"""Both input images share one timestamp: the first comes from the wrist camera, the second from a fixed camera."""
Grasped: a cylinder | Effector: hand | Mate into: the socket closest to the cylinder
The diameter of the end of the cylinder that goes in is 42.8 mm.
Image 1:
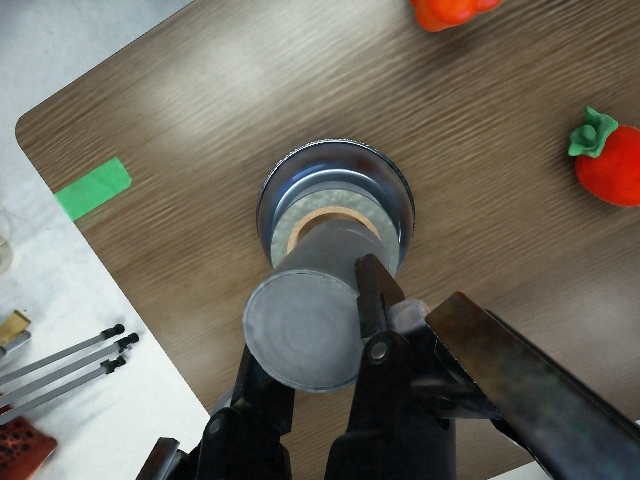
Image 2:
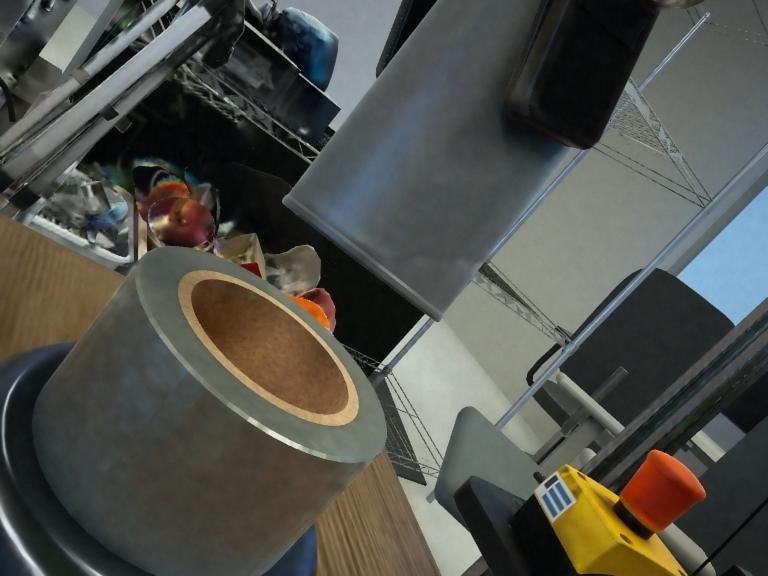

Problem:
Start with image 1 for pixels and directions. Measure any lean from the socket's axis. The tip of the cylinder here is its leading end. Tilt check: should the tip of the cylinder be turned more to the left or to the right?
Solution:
left

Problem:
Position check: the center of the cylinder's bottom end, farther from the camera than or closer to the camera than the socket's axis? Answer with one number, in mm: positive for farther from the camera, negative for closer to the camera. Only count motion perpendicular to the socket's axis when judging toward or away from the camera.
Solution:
-2.8

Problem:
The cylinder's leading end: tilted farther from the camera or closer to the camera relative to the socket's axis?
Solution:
closer
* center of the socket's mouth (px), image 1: (334, 253)
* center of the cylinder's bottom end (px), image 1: (341, 264)
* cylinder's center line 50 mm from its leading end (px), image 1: (317, 314)
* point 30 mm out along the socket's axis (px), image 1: (334, 271)
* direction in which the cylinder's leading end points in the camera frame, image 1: [0.22, -0.28, 0.93]
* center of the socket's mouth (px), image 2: (274, 343)
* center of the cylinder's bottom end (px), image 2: (360, 263)
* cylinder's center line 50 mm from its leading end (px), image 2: (500, 80)
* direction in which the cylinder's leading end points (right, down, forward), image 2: [-0.61, 0.79, 0.02]
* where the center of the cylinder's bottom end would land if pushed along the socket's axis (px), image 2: (281, 355)
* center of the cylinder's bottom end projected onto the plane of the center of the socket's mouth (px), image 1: (340, 248)

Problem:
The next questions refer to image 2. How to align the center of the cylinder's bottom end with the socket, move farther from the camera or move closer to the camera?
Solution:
farther
